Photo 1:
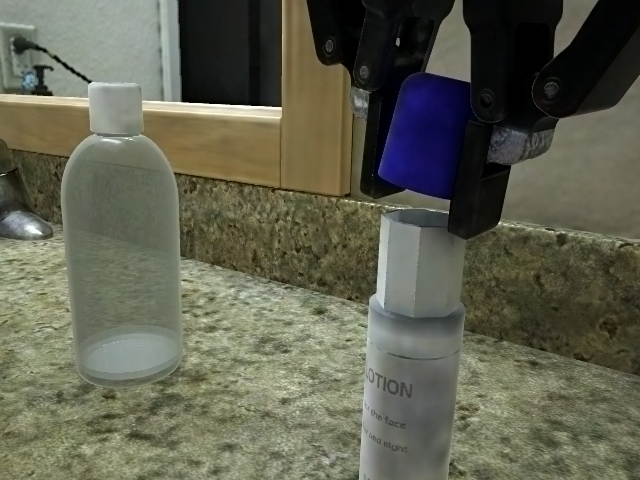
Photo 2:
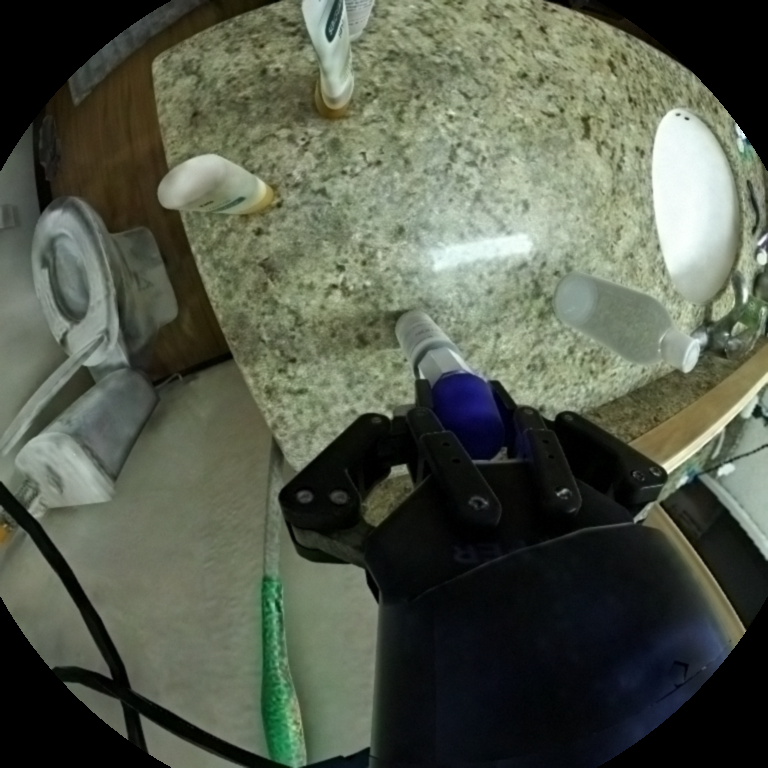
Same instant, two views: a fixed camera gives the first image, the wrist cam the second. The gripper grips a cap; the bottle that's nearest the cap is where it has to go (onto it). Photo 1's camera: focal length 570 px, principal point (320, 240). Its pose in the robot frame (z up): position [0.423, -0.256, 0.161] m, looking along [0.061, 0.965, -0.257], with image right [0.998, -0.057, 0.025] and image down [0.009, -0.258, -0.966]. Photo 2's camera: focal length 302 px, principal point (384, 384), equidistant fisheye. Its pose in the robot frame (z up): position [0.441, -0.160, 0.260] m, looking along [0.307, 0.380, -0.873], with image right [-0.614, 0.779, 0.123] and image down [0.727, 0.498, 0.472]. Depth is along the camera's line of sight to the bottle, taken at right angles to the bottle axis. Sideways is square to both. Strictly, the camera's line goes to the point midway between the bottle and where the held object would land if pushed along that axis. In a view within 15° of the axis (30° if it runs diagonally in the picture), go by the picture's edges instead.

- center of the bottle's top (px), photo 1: (424, 217)
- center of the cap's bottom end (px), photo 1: (428, 185)
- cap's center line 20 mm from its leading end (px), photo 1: (444, 128)
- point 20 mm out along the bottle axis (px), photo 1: (428, 161)
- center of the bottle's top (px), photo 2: (455, 392)
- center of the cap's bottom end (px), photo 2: (459, 401)
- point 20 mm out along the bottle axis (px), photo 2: (467, 411)
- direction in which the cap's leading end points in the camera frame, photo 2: [0.05, -0.56, 0.83]
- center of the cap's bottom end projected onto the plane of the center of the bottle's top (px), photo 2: (452, 390)
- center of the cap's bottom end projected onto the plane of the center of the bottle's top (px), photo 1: (425, 218)

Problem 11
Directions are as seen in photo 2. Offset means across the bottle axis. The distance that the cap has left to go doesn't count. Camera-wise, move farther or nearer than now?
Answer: Farther

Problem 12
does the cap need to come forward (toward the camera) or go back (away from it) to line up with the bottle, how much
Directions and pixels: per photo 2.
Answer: back, 1.9 mm

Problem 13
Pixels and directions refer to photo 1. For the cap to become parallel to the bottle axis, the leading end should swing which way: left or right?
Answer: right

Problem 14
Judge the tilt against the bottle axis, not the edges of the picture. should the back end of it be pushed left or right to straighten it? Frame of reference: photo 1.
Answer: left
